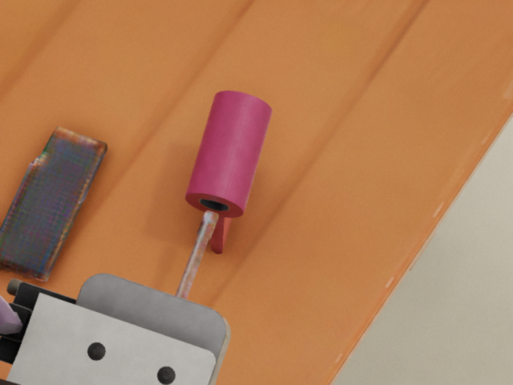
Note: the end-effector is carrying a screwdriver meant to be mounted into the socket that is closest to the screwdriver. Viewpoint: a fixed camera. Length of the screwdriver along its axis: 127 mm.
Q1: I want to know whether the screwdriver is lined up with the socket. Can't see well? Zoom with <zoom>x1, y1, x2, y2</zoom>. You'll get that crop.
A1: <zoom>160, 190, 280, 310</zoom>
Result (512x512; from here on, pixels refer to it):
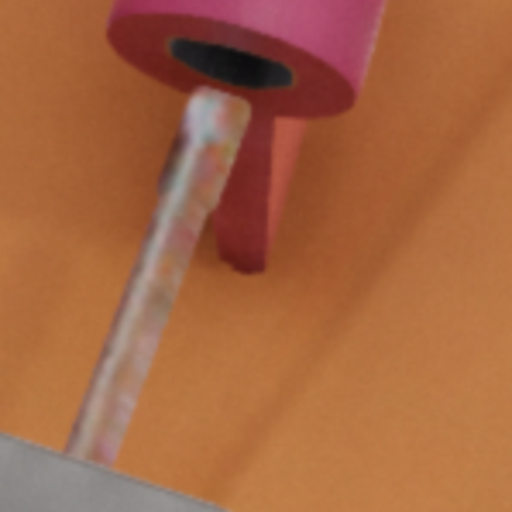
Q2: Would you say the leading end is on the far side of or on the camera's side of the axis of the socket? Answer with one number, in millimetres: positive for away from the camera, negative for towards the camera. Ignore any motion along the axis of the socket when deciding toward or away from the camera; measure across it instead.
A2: 3.5
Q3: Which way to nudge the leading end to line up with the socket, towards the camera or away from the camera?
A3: Towards
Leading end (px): (224, 95)
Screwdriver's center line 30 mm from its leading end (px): (100, 424)
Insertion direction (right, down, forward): [0.25, -0.91, 0.33]
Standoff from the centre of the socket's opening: 1.4 mm
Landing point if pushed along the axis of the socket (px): (228, 79)
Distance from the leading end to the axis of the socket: 3.5 mm
